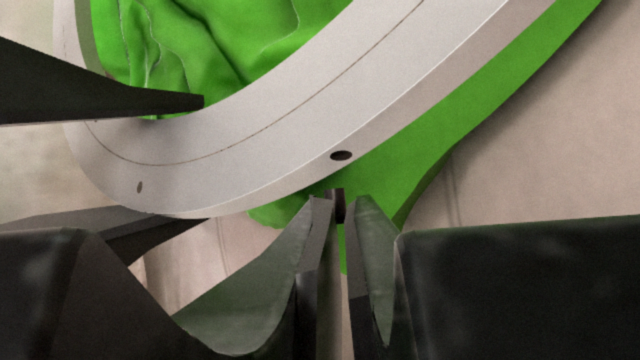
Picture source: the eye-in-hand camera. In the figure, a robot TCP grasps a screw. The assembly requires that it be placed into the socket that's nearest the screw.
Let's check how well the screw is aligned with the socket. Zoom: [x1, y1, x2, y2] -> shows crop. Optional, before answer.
[290, 120, 410, 240]
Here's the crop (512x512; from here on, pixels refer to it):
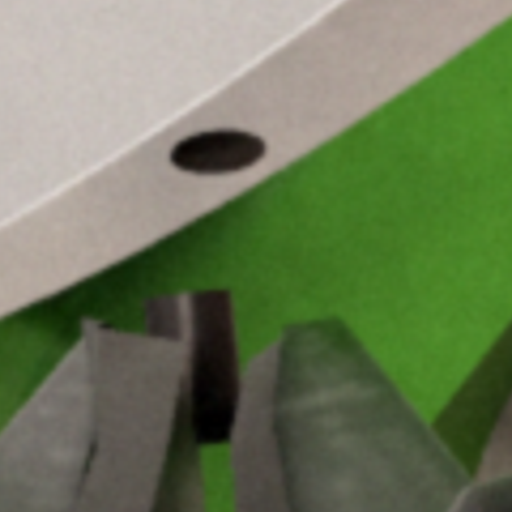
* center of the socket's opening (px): [218, 152]
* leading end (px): [186, 295]
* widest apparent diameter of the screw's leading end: 87 px
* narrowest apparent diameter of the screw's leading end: 5 px
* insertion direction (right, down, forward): [-0.08, -0.90, 0.42]
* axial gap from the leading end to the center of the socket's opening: 5 mm
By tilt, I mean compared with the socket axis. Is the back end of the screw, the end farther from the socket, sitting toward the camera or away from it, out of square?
Away from it
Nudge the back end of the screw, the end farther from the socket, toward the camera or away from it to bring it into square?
Toward the camera
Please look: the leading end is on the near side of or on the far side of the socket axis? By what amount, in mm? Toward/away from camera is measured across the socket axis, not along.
far side, 5 mm
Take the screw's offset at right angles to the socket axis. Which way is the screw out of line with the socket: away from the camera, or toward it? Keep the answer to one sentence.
It is out of line away from the camera.
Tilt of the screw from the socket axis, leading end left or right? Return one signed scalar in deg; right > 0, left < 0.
-1
